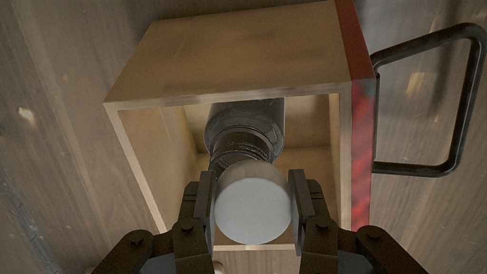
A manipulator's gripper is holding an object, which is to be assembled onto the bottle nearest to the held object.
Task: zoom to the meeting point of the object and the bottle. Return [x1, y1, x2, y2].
[170, 90, 350, 270]
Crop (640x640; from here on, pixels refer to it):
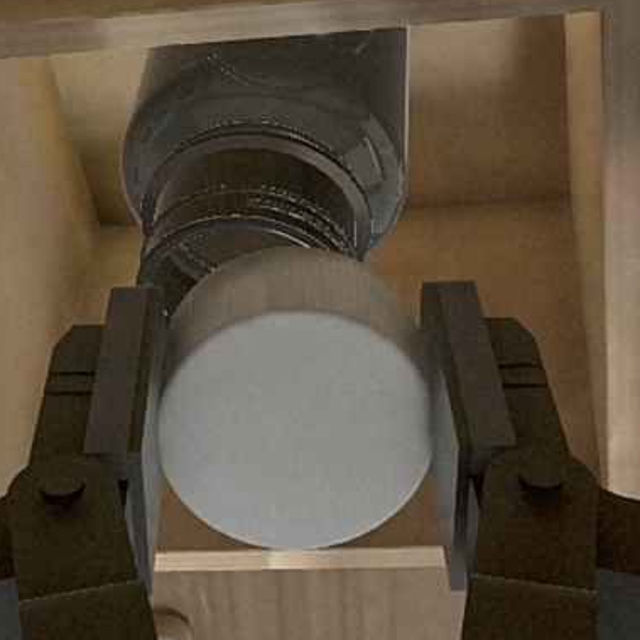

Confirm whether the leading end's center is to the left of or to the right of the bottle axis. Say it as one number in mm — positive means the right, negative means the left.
7.8

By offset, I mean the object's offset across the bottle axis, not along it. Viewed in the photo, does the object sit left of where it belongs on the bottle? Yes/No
No

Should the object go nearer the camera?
No

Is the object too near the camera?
Yes

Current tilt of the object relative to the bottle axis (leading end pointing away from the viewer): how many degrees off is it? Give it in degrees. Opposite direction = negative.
18

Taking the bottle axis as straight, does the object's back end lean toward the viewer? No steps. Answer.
Yes

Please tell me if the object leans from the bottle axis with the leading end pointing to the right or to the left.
Left
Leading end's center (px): x=292, y=363
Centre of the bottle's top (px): x=244, y=305
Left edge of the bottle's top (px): x=132, y=292
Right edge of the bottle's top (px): x=355, y=319
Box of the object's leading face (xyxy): [161, 245, 421, 474]
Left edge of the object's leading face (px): x=161, y=352
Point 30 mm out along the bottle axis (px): x=221, y=467
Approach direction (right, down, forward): [0.09, -0.63, 0.77]
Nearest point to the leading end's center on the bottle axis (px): x=236, y=360
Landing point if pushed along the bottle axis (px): x=297, y=308
